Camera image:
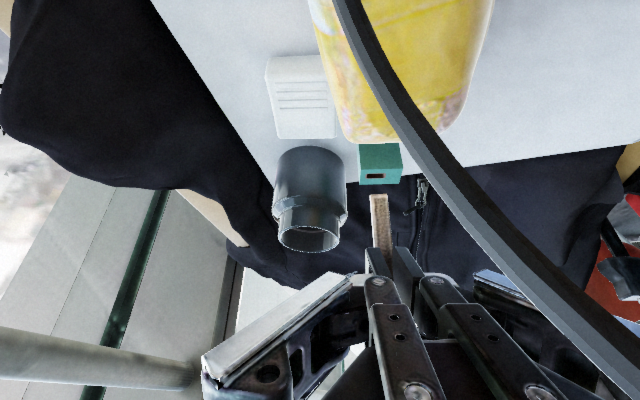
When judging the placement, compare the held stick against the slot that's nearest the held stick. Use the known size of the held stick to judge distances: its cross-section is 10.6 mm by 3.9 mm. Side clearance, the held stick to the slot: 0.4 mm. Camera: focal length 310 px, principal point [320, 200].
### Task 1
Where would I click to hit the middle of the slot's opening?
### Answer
[375, 176]

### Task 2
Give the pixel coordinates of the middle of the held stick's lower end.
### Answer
[378, 194]

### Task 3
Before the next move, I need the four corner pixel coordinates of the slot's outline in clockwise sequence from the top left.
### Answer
[366, 173], [385, 173], [384, 178], [366, 178]

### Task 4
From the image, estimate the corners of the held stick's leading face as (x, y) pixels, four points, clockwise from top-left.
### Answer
[369, 194], [387, 192], [387, 195], [369, 196]

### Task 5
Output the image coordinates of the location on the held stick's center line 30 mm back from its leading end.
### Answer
[382, 242]

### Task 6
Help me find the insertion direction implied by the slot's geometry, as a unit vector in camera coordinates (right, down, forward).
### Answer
[0.00, -0.84, 0.55]

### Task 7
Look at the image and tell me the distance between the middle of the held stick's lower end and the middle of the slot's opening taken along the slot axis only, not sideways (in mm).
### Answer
15.9 mm

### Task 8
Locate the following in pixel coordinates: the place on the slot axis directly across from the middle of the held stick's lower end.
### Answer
[378, 196]

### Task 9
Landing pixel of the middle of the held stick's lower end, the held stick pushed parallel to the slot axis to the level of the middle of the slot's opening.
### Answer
[375, 174]

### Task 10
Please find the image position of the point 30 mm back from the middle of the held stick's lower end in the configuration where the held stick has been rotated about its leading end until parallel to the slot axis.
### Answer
[383, 239]

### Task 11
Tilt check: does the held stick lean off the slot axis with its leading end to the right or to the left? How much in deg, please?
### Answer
right, 1°

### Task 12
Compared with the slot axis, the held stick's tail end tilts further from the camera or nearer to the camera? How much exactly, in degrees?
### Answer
further, 9°

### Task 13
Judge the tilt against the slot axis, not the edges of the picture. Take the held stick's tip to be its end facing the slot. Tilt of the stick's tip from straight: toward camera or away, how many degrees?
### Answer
Toward, 9°

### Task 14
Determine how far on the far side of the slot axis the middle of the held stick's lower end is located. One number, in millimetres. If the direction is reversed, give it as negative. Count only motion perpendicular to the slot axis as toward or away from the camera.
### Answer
-1.9

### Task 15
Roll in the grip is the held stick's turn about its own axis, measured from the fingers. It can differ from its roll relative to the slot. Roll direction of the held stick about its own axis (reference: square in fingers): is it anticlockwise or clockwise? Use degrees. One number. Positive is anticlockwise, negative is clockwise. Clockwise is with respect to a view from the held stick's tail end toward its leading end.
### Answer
7

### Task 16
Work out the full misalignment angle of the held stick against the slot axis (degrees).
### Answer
9°
